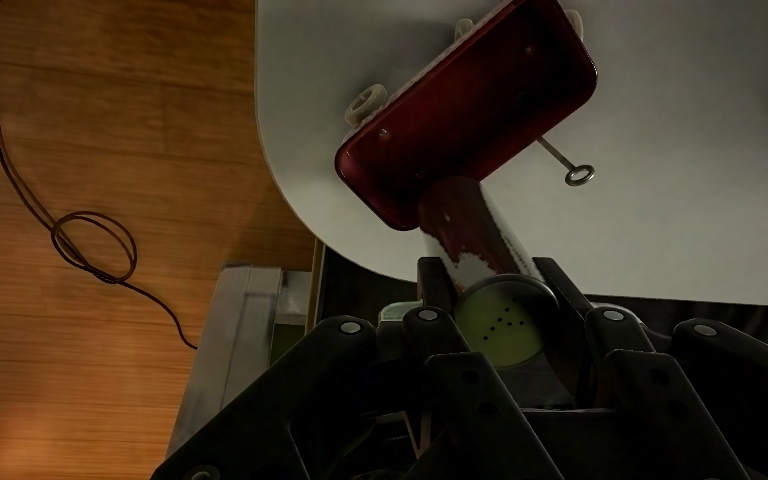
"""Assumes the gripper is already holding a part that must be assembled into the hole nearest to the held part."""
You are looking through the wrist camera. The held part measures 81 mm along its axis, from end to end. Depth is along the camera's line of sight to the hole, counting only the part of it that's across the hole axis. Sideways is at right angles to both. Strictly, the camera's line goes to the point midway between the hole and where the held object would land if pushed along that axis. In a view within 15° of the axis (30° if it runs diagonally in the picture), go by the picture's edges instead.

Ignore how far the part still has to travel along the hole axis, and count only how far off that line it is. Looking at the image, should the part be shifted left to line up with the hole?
No
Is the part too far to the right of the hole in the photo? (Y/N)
N
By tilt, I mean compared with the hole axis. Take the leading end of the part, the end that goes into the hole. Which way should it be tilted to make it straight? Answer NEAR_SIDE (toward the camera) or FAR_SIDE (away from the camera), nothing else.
NEAR_SIDE
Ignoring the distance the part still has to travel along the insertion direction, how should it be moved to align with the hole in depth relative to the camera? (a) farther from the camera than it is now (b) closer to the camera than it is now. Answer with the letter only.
b
